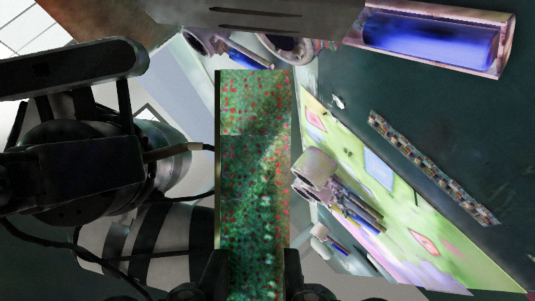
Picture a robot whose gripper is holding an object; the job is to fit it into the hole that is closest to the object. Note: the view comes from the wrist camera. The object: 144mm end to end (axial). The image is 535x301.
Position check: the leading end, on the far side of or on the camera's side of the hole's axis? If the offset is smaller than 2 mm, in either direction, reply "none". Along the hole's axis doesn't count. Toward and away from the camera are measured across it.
Far side

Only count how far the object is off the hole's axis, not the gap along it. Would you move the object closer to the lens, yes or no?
Yes

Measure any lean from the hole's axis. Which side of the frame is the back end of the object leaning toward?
Right

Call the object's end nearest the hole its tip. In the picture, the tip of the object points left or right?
left

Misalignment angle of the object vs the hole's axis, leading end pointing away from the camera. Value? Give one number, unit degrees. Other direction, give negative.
-1
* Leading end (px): (253, 70)
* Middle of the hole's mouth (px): (258, 29)
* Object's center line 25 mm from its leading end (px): (252, 127)
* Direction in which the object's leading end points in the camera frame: [0.01, -1.00, -0.06]
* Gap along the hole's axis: 16.7 mm
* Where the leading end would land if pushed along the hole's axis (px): (257, 31)
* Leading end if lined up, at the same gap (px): (254, 68)
